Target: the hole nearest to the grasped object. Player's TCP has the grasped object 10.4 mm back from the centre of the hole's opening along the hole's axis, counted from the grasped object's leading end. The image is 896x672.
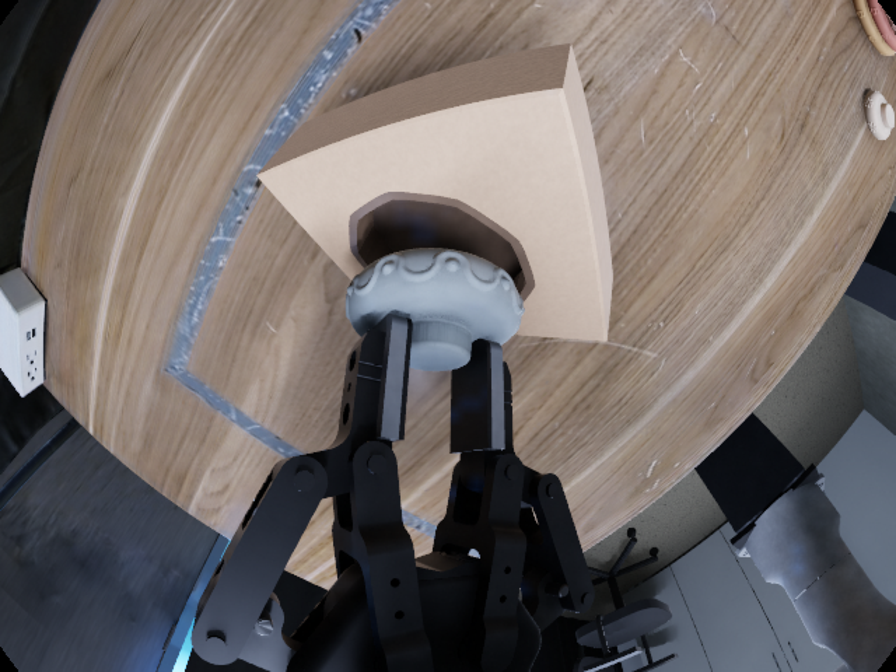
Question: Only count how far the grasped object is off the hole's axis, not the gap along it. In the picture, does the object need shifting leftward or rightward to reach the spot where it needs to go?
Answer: It needs shifting leftward.
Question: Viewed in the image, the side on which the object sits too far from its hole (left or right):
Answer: Right
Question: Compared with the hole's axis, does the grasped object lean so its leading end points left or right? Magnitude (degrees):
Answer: 16.0° left
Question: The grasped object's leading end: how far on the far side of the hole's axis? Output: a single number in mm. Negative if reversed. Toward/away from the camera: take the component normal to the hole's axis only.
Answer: 0.3
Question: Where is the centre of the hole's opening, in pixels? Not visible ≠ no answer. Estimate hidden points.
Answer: [436, 266]
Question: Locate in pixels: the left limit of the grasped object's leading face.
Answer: [357, 281]
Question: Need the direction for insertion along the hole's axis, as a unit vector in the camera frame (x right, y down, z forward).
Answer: [0.30, -0.86, 0.41]
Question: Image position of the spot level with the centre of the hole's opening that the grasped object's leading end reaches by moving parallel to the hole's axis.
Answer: [443, 269]
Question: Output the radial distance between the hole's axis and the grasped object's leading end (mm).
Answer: 2.9
